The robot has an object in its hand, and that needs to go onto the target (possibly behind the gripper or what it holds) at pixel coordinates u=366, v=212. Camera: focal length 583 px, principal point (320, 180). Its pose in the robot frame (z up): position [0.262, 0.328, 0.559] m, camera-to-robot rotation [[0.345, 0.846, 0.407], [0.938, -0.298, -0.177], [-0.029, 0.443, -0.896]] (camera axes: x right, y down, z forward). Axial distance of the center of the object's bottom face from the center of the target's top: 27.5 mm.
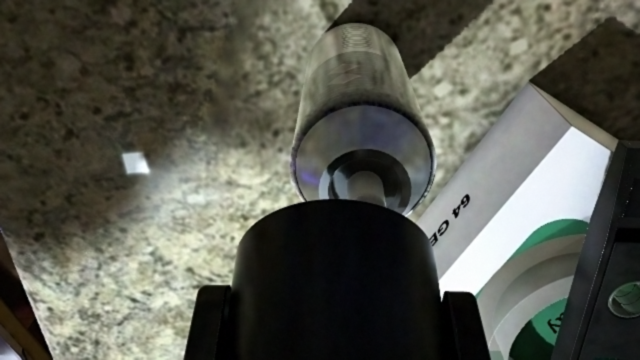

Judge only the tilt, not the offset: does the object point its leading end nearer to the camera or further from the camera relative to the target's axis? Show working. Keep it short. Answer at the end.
If it were straight, the object would be seen about 35° from end-on
It's seen about 54° from end-on
Its tail end leans 54 - 35 = 19° further from the camera, so its leading end points nearer to the camera
Answer: nearer
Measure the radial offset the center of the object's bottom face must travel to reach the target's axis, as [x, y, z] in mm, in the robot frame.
[3.2, 8.9, 0.0]
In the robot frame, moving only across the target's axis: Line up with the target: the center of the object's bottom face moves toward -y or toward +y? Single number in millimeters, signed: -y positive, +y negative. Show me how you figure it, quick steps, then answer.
Move to the right ≈ 9.5 mm, along [0.29, 0.96, 0.00]
Move further from the camera ≈ 0.5 mm, along [0.96, -0.29, 0.00]
y: 9.5 × 0.96 + 0.5 × -0.29 = 9.0 mm
Answer: -9.0
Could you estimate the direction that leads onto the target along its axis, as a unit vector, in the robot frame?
[0.00, 0.00, -1.00]
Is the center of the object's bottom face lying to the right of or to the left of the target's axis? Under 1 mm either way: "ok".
left
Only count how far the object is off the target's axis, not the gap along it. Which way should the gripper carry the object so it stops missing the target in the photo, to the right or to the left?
It should carry it to the right.
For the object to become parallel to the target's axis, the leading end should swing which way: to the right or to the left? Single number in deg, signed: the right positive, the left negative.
-1
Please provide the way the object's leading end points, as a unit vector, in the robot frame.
[-0.31, 0.10, -0.94]
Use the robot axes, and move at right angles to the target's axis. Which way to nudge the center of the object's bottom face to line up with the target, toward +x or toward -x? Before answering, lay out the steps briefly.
Move to the right ≈ 9.5 mm, along [0.29, 0.96, 0.00]
Move further from the camera ≈ 0.5 mm, along [0.96, -0.29, 0.00]
x: 9.5 × 0.29 + 0.5 × 0.96 = 3.2 mm
Answer: +x
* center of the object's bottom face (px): (334, 264)
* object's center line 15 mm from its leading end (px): (334, 315)
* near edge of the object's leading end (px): (329, 197)
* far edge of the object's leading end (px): (339, 317)
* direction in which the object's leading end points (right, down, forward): [0.02, -0.71, 0.70]
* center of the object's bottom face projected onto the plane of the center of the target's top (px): (335, 212)
